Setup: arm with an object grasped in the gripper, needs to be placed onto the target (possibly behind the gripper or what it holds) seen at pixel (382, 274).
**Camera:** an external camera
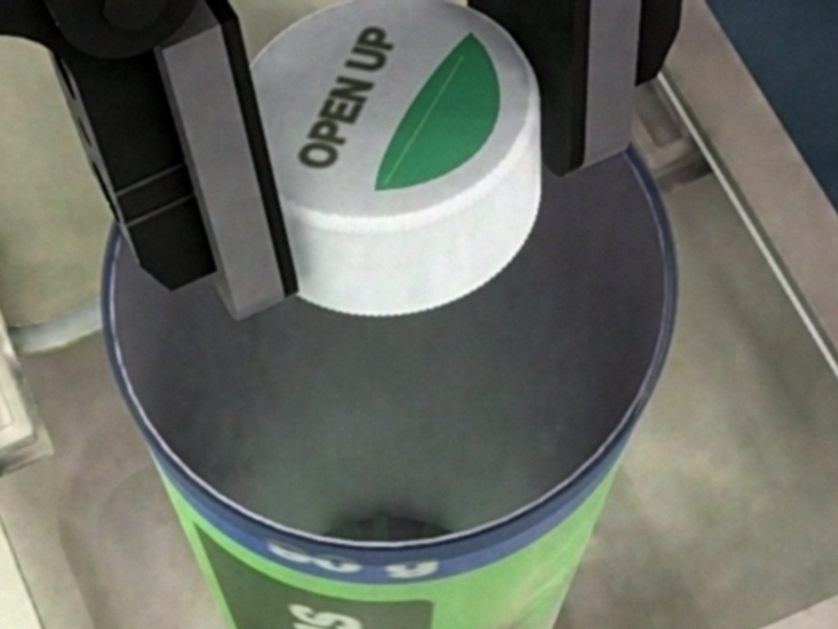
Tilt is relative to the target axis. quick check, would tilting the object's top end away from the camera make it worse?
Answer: yes

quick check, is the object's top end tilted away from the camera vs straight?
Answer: yes

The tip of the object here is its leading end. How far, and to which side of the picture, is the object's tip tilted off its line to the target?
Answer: 4° to the right

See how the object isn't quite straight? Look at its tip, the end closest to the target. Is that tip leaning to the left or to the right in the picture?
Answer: Right

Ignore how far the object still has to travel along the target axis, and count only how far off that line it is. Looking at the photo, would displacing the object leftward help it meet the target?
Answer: Yes
